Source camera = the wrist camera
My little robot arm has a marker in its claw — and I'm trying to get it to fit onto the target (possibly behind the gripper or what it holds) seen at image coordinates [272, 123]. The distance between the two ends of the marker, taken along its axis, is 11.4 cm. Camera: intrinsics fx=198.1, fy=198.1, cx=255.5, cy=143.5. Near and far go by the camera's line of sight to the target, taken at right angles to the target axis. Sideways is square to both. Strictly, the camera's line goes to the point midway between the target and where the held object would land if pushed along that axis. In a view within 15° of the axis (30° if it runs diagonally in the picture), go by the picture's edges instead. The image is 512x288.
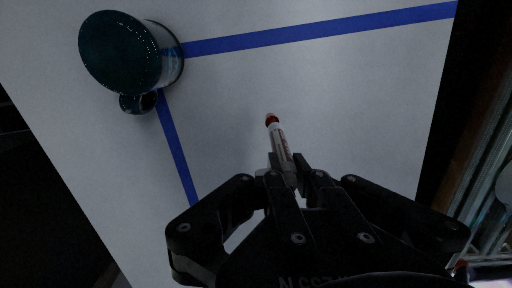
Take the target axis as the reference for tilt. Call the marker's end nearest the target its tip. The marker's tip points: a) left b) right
b

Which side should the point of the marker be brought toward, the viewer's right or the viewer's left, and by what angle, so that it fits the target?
The viewer's left, 3°

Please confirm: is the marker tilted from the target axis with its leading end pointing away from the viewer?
No

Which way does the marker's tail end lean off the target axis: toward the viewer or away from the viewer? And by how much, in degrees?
5° away

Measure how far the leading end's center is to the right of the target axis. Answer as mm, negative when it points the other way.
0
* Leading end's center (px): (275, 128)
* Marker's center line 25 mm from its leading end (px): (277, 138)
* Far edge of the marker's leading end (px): (277, 135)
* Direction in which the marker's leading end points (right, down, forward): [-0.03, -0.49, 0.87]
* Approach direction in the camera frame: [-0.04, -0.40, 0.92]
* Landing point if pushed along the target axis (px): (273, 123)
